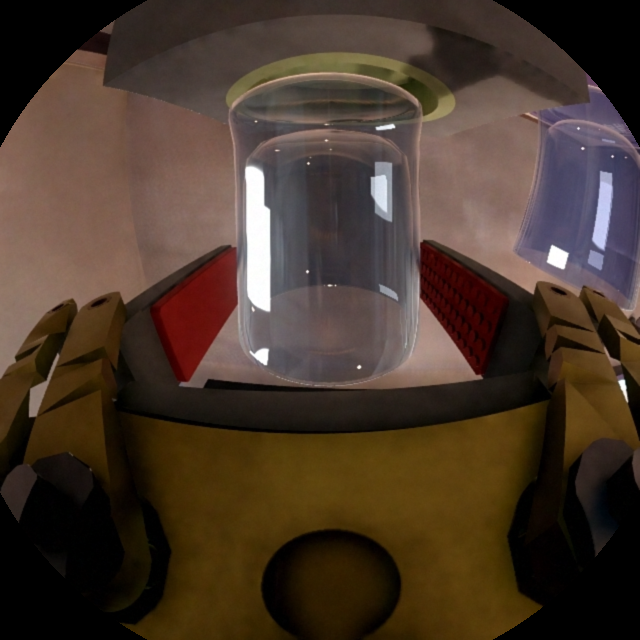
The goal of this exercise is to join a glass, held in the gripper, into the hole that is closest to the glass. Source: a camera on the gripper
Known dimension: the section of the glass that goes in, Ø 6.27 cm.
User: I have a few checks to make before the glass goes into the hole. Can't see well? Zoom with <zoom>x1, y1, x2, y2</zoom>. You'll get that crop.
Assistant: <zoom>190, 70, 560, 440</zoom>
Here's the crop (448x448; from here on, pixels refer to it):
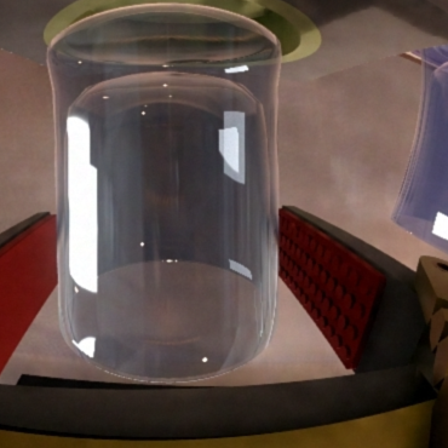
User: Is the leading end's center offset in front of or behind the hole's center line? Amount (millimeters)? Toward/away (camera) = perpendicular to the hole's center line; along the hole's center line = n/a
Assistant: in front, 0.9 mm
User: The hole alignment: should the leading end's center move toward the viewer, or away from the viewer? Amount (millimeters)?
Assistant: away, 0.9 mm
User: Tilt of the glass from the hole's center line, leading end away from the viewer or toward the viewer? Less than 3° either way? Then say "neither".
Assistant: neither
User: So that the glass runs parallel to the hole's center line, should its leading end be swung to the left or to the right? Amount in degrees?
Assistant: right, 1°
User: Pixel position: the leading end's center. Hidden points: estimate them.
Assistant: (164, 42)
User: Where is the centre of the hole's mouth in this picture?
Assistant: (182, 38)
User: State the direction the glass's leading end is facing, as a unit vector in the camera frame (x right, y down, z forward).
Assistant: [-0.02, -0.85, -0.52]
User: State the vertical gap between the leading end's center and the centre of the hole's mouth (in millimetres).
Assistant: 1.7 mm
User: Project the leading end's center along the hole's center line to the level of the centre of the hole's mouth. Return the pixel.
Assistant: (164, 37)
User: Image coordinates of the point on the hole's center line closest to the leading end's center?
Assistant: (182, 43)
